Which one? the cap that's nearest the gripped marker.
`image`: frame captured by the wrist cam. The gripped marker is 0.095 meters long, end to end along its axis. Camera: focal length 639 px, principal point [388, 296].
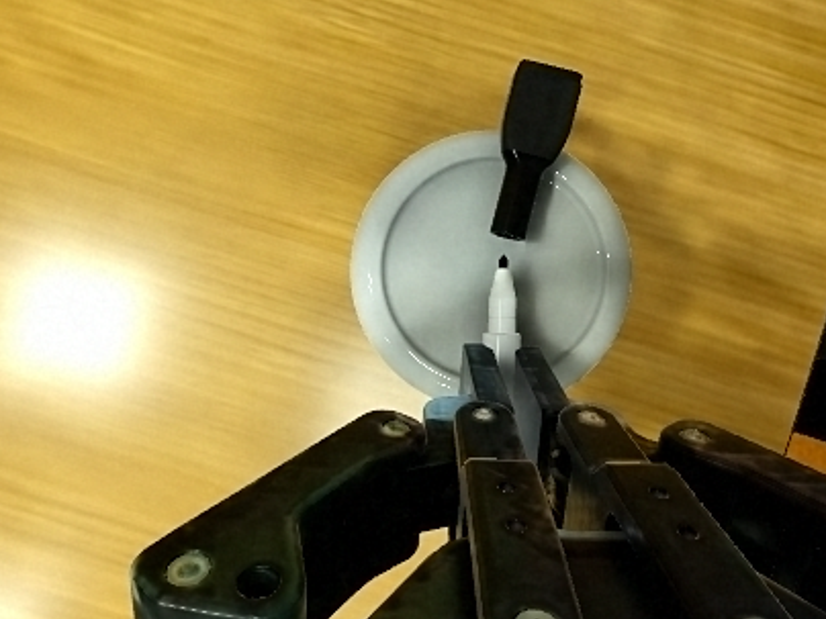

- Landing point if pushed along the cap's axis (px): [508, 234]
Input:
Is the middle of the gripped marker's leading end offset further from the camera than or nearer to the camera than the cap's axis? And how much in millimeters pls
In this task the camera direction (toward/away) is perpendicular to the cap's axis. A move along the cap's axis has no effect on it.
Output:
Can't tell exactly from this view: probably between 19 mm nearer and 1 mm nearer. I'd look again from closer, or from another side.
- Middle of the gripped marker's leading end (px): [503, 253]
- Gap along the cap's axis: 5 mm
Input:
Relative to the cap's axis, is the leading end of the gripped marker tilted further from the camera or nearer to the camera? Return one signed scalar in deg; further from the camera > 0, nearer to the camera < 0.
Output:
0
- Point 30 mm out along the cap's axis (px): [480, 343]
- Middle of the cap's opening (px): [507, 236]
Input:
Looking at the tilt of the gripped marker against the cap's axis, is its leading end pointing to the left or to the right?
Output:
Left
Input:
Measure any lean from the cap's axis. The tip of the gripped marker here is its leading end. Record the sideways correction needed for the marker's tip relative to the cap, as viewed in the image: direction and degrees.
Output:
Right, 13°
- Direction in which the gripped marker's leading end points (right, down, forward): [0.03, -1.00, 0.04]
